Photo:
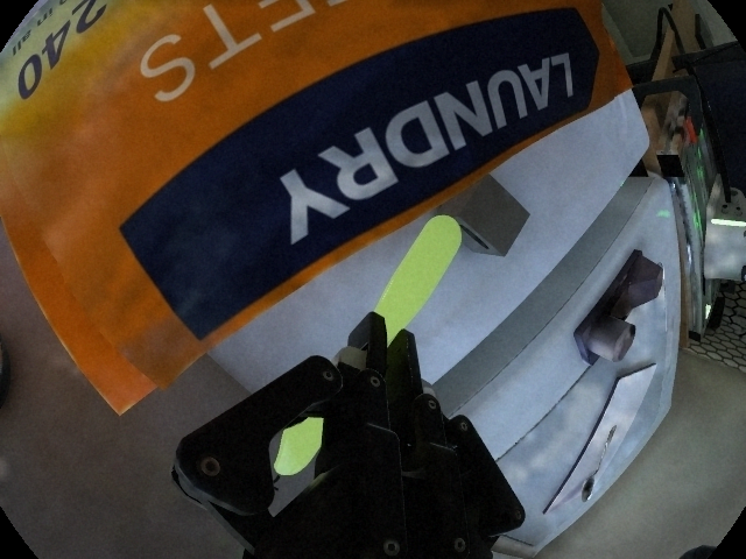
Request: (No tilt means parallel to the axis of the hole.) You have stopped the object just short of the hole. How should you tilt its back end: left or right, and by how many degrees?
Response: Left, 1.5°
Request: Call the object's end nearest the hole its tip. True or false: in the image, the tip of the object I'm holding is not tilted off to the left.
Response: False
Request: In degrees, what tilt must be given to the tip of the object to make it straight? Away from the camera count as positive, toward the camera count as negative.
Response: -3.0°
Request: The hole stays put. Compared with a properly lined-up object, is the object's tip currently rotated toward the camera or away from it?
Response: The tip is rotated 3.0° away from the camera.
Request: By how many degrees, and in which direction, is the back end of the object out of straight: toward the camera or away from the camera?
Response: 3.0°, toward the camera
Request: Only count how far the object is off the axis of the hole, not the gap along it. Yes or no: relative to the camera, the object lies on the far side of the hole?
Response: No
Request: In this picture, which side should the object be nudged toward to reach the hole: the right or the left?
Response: It should be nudged toward the right.
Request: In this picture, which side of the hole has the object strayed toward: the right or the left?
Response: It has strayed toward the left.
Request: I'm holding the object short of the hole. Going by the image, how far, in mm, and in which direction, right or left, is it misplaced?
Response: 15 mm, left
